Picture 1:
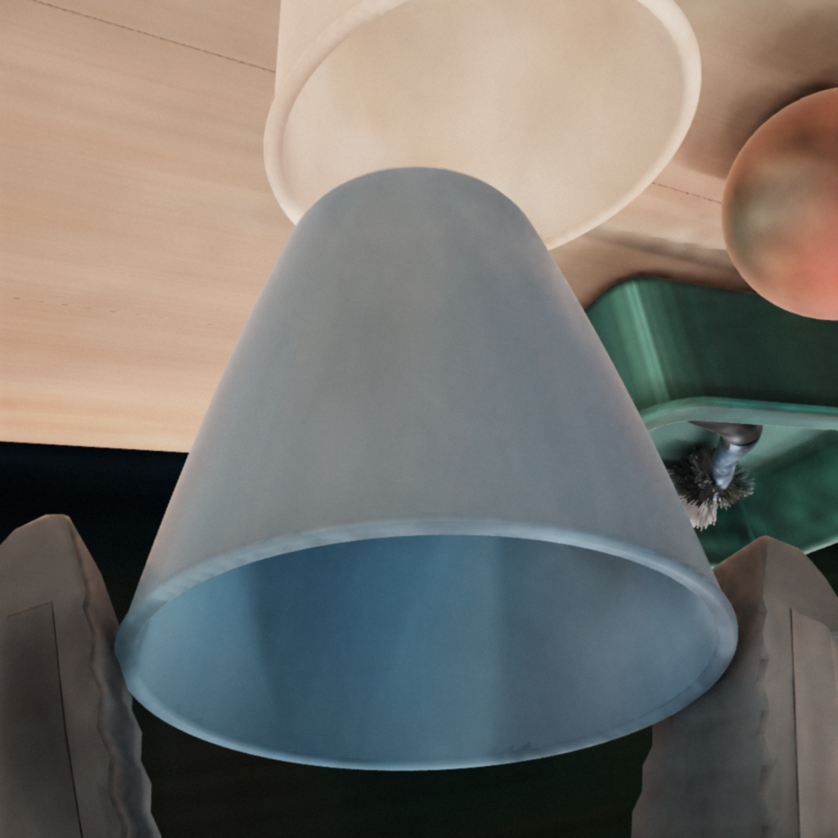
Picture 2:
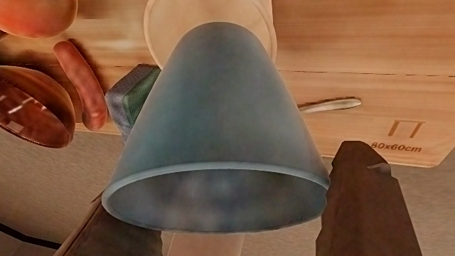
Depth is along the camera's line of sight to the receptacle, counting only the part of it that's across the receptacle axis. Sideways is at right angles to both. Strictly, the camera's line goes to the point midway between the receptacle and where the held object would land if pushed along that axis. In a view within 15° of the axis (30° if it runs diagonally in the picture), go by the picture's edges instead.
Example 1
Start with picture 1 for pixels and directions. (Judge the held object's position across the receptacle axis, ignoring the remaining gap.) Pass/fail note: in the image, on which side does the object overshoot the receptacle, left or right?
Left
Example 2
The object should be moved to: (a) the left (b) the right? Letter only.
b
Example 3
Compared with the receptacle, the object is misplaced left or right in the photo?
Left
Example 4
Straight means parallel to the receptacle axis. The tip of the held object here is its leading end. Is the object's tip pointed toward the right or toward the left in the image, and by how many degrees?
Toward the right, 4°
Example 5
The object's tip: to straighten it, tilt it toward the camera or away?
Toward, by 15°.
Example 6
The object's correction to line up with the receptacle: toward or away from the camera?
Away
